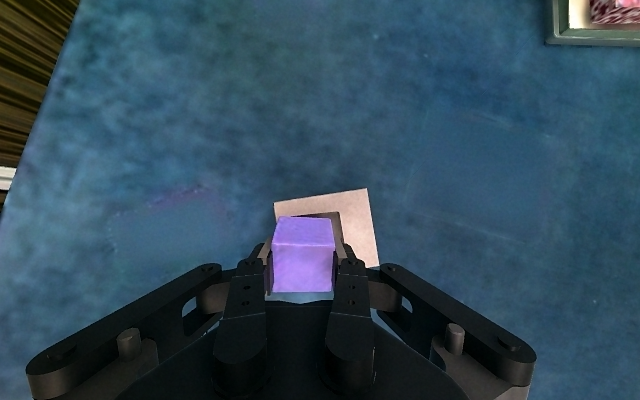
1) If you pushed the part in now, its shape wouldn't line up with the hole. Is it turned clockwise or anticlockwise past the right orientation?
It's turned clockwise past it.
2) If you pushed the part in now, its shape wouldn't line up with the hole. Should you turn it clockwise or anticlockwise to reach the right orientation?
Turn it anticlockwise.
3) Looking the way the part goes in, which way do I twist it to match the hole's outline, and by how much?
Counterclockwise, 10°
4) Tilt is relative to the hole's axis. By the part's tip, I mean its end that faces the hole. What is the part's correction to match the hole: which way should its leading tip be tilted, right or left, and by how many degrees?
Right, 2 degrees
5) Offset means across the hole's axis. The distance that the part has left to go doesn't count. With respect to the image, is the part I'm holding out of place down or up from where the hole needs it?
up
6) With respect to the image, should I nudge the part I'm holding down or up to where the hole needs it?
down
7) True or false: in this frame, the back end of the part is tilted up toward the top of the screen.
False
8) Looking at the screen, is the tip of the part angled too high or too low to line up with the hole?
Too high
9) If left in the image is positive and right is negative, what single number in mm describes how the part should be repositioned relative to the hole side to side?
-9.4 mm
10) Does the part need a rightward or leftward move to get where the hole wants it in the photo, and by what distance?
Rightward, 9.4 mm
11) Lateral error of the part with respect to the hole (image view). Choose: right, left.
Left
